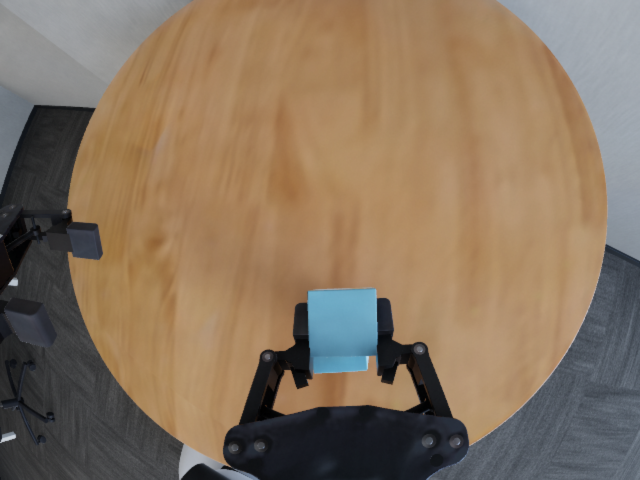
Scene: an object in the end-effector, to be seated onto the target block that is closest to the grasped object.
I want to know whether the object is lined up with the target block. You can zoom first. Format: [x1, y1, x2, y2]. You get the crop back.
[230, 210, 450, 430]
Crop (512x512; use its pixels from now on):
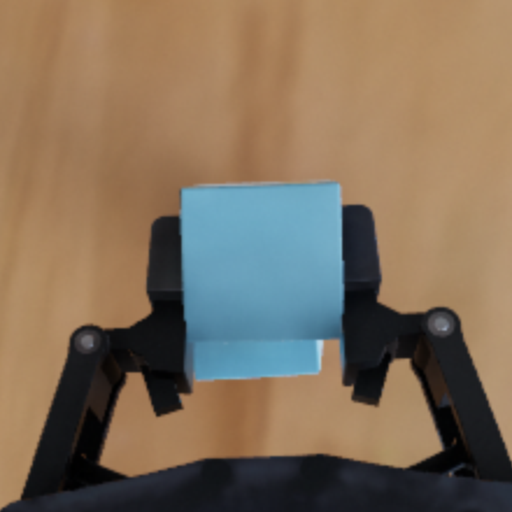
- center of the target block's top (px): (251, 317)
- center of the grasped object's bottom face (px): (266, 247)
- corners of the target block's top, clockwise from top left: (182, 259), (310, 249), (320, 374), (194, 381)
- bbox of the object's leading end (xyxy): [198, 179, 333, 312]
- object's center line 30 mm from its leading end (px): (261, 265)
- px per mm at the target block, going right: 4.2
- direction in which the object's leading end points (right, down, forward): [0.10, 0.14, 0.99]
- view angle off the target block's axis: 13°
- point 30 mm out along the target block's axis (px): (233, 348)
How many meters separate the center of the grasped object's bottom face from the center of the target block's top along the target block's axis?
Unclear from nearly end-on: probably 0.0000 to 0.0150 m. A side view would help.
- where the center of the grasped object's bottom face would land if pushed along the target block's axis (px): (267, 245)
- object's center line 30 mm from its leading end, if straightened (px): (250, 264)
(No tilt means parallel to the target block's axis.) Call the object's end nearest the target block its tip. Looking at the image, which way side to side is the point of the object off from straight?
Left
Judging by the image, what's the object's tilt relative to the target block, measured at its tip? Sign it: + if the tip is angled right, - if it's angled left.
-4°
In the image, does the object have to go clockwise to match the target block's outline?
No.
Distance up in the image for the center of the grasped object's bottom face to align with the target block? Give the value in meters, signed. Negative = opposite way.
-0.0173
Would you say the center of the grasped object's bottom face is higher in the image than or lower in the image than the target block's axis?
higher
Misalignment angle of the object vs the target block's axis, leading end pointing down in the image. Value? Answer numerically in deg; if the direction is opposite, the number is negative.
0
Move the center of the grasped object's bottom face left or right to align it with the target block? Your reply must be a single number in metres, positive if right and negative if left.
-0.0038
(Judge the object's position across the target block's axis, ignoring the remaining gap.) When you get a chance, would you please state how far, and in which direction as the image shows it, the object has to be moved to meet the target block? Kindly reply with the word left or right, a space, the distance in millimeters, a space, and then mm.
left 3.8 mm
